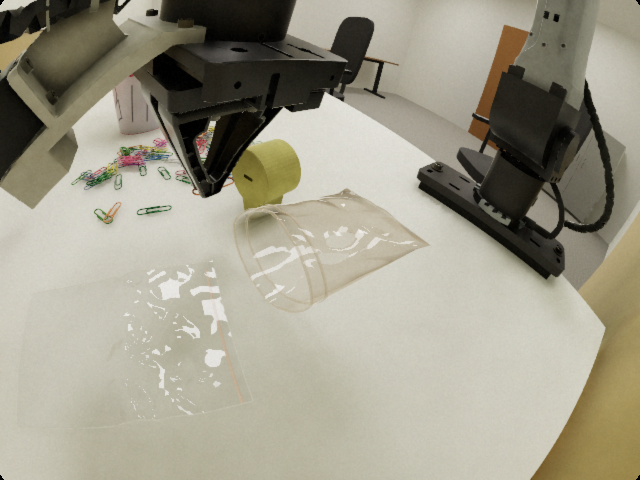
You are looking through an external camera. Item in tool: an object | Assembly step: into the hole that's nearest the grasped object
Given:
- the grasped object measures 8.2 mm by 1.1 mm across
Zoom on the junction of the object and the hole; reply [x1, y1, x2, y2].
[190, 110, 290, 210]
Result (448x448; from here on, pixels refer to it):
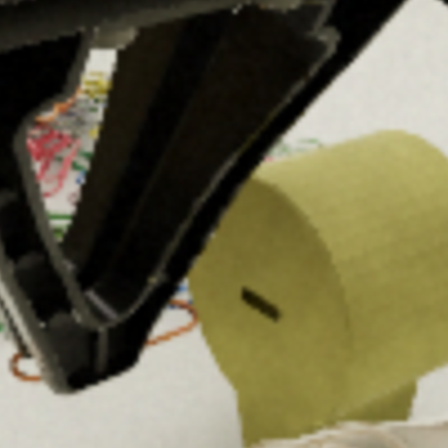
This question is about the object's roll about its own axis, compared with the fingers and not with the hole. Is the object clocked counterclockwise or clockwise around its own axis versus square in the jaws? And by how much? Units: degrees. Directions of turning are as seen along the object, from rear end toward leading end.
Can't tell exactly from this view: probably between 14° clockwise and 24° counterclockwise. A closer look or another angle would help.
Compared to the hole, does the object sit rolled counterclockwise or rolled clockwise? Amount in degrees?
Can't tell exactly from this view: somewhere between 25° clockwise and 13° counterclockwise. I'd look again from closer, or from another side.
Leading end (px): (193, 308)
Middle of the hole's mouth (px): (260, 304)
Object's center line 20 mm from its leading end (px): (82, 349)
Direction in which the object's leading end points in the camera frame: [0.63, -0.41, 0.66]
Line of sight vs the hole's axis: 58°
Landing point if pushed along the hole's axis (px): (250, 286)
